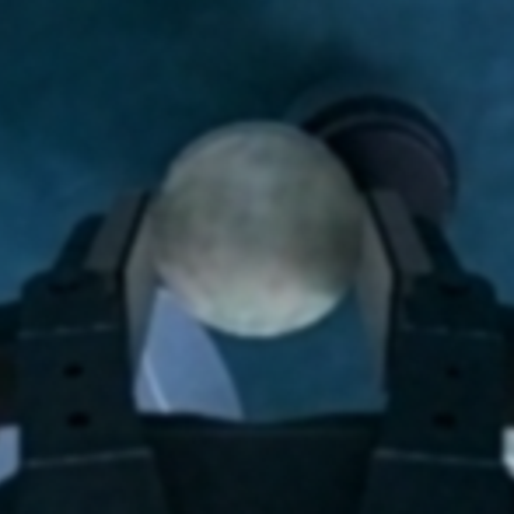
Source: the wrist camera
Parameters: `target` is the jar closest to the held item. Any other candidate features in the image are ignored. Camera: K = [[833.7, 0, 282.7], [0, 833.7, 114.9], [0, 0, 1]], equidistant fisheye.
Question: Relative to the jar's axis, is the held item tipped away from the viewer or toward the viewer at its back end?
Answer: toward
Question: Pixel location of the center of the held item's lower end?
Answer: (257, 222)
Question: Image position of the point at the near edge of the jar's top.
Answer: (365, 125)
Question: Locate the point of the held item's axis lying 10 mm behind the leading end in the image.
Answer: (257, 236)
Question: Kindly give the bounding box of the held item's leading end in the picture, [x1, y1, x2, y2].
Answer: [156, 121, 359, 316]
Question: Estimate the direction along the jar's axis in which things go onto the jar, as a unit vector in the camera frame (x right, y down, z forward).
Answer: [-0.02, -0.29, 0.96]
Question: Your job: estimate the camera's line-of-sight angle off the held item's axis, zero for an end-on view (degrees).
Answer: 16
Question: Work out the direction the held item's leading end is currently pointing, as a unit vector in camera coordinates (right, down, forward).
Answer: [-0.03, -0.15, 0.99]
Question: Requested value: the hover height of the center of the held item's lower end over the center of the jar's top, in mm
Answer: 8.0
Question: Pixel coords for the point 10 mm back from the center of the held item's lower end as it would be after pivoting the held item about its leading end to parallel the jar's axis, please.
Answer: (257, 244)
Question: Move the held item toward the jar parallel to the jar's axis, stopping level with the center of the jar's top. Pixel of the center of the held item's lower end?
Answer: (258, 206)
